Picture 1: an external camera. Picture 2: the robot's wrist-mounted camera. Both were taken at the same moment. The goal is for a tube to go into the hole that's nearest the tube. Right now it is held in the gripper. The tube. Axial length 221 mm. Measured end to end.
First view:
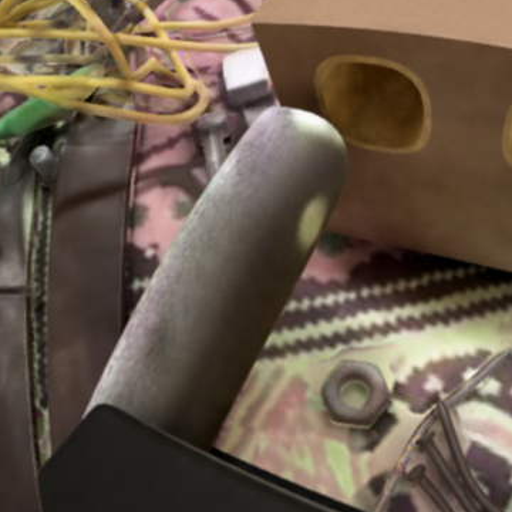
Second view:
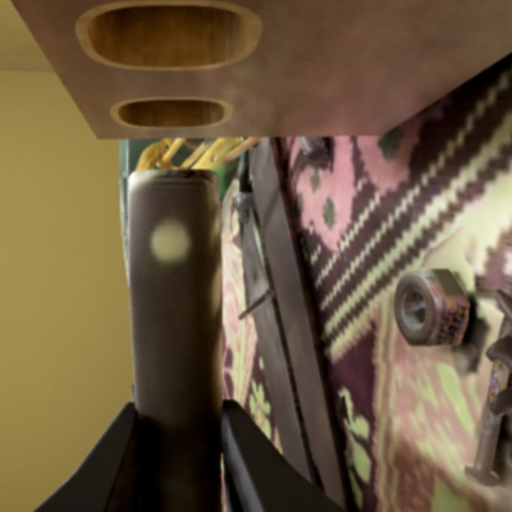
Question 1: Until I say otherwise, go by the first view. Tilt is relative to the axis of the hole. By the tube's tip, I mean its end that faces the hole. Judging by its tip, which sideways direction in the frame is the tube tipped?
Right
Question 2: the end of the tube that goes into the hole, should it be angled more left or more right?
left
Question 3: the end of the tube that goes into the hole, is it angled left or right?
right
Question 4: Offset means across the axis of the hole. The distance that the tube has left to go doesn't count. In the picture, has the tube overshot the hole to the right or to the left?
It has overshot to the left.
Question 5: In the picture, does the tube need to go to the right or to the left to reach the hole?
It needs to go to the right.
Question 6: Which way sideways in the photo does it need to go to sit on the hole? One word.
right
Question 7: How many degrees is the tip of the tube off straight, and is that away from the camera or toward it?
3°, toward the camera
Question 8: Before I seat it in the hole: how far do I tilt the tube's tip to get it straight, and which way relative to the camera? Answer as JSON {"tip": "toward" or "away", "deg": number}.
{"tip": "away", "deg": 3}
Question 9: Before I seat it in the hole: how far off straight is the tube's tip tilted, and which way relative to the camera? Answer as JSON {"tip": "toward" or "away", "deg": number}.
{"tip": "toward", "deg": 3}
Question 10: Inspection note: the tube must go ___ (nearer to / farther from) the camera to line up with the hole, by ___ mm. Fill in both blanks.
Nearer to, 3.4 mm
